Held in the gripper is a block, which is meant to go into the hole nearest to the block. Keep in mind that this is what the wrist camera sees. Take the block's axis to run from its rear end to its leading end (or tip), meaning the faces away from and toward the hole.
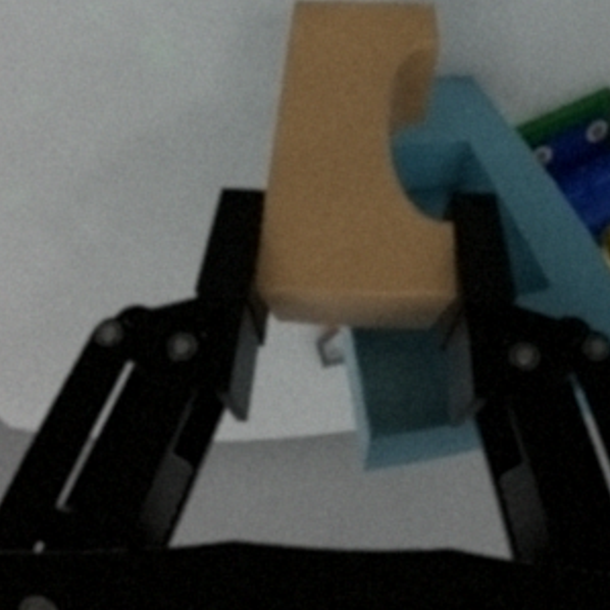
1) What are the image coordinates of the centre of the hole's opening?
(452, 210)

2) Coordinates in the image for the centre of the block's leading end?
(358, 192)

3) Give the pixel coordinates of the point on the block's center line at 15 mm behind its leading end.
(360, 158)

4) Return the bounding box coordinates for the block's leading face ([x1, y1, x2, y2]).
[277, 82, 427, 329]

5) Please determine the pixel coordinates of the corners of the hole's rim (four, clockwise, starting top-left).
(373, 149), (467, 140), (552, 288), (427, 313)

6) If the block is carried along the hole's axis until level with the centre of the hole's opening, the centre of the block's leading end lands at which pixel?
(356, 241)

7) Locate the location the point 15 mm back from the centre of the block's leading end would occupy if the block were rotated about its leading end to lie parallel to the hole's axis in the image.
(361, 135)

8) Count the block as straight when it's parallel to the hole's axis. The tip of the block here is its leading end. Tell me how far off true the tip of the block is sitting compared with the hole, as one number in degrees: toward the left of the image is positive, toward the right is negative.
3.3°

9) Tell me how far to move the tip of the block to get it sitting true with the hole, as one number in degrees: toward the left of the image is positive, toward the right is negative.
-3.3°

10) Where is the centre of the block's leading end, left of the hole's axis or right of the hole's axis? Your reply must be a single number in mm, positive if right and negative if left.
-23

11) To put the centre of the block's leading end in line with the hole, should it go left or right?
Right

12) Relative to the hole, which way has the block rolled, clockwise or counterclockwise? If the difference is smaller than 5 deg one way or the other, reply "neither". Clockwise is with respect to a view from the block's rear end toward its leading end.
Clockwise

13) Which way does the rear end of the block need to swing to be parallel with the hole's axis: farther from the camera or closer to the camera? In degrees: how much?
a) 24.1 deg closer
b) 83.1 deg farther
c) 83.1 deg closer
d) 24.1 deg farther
d

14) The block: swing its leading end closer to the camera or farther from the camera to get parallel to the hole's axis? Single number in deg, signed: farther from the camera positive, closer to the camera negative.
-24.1

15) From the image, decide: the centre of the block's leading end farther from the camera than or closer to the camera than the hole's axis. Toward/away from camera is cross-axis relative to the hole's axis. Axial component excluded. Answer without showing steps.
Closer
